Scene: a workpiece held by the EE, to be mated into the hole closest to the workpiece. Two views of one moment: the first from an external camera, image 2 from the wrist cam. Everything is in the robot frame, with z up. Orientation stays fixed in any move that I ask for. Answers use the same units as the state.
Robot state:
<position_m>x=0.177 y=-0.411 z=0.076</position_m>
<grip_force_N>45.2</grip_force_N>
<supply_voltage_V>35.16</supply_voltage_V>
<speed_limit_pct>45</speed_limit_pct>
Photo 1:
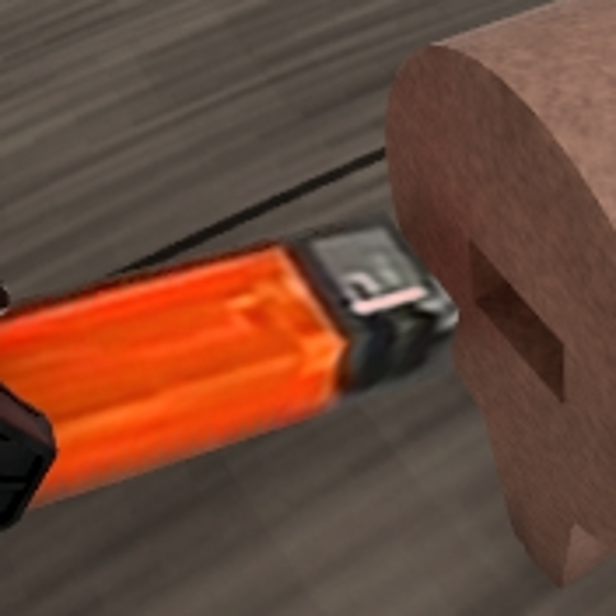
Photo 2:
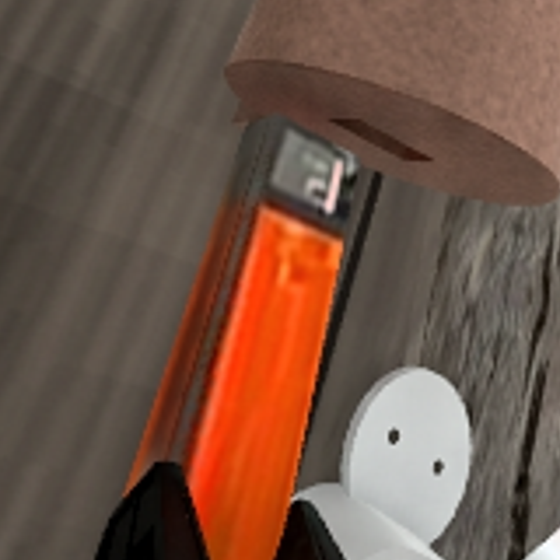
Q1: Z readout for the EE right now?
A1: 0.076
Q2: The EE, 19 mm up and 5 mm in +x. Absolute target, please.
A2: x=0.182 y=-0.411 z=0.095
